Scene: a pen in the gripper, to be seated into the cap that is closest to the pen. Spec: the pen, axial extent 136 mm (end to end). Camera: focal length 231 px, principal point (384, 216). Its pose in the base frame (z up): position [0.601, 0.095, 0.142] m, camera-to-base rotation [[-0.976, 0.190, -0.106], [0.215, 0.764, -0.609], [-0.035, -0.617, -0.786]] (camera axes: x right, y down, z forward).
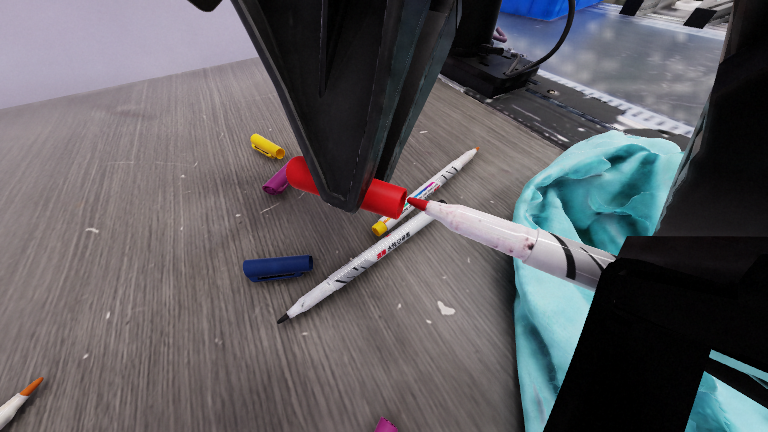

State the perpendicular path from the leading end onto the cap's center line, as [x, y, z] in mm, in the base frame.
[0.5, 0.6, -2.4]
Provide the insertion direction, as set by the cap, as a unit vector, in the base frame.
[0.81, -0.58, 0.03]
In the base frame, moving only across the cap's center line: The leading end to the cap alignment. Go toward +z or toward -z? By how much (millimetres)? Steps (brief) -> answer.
Move toward the bottom of the picture ≈ 2.2 mm, along [0.46, 0.61, -0.64]
Move away from the viewer ≈ 1.4 mm, along [-0.35, -0.54, -0.77]
z: 2.2 × -0.64 + 1.4 × -0.77 = -2.5 mm
Answer: -z, 2.5 mm
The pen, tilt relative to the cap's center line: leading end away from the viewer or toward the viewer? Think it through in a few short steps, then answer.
If it were straight, the pen would be seen about 80° from end-on
It's seen about 72° from end-on
Its rear end leans 80 - 72 = 8° toward the viewer, so its leading end points away from the viewer
Answer: away
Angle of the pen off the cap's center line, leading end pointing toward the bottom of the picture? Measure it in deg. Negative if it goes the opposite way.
-4
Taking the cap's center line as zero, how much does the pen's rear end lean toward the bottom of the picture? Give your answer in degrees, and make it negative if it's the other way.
4
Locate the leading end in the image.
(407, 199)
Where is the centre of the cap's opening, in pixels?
(401, 204)
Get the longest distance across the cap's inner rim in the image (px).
28 px
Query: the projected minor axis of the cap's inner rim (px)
5 px
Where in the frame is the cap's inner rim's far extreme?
(404, 205)
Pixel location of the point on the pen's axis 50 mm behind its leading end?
(592, 269)
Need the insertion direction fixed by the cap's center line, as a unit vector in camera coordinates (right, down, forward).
[-0.92, -0.31, 0.24]
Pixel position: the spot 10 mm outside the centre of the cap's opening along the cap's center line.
(431, 213)
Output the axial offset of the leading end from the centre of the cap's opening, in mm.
1.4 mm
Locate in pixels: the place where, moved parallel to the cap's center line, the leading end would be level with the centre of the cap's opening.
(403, 198)
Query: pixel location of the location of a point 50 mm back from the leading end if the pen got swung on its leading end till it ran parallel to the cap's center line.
(583, 253)
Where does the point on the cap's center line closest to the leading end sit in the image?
(405, 205)
